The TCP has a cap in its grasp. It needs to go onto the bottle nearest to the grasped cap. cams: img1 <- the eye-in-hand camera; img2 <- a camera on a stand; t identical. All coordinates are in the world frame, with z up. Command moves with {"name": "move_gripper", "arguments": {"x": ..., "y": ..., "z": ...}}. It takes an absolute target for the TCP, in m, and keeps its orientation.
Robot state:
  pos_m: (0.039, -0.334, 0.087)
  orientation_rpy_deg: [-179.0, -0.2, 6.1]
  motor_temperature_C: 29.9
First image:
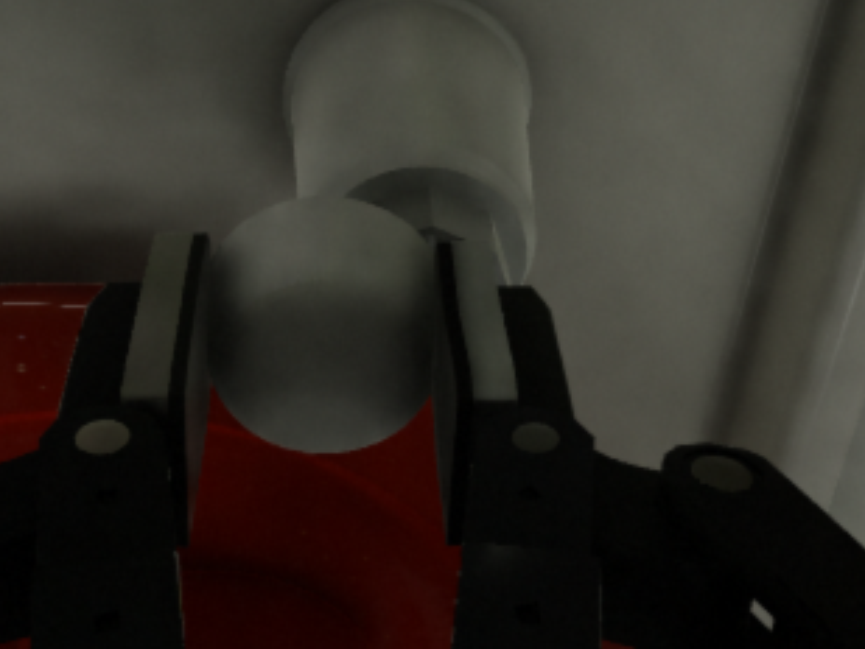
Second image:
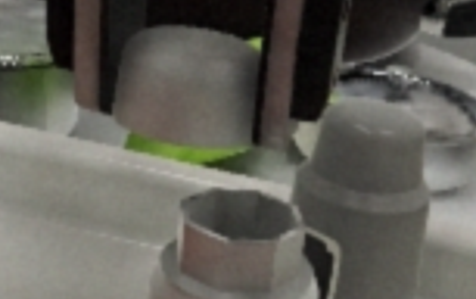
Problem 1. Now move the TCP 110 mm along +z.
{"name": "move_gripper", "arguments": {"x": 0.039, "y": -0.334, "z": 0.197}}

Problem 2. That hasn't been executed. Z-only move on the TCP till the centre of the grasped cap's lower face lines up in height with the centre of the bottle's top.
{"name": "move_gripper", "arguments": {"x": 0.039, "y": -0.334, "z": 0.073}}
